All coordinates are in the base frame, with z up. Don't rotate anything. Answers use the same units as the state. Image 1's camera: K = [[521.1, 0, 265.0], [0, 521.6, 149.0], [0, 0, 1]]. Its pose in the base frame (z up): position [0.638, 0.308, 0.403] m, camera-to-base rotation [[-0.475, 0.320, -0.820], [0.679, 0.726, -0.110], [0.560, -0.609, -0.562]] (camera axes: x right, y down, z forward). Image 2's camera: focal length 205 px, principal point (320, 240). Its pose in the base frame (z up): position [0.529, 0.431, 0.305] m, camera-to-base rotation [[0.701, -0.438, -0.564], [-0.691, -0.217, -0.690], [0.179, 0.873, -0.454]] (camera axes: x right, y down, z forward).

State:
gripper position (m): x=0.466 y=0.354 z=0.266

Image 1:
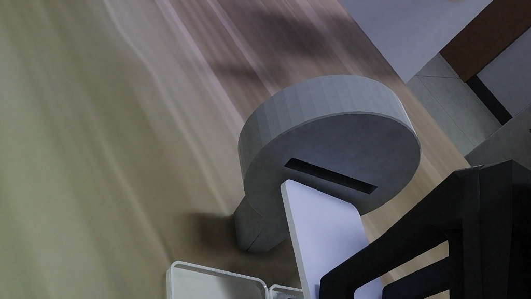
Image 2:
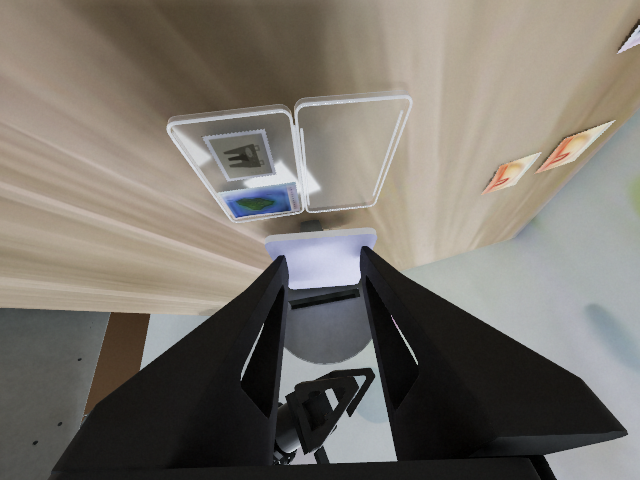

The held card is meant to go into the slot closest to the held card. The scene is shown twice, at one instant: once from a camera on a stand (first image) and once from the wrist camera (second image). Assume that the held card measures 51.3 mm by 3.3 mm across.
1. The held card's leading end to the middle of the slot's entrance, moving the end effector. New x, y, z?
x=0.462 y=0.352 z=0.276
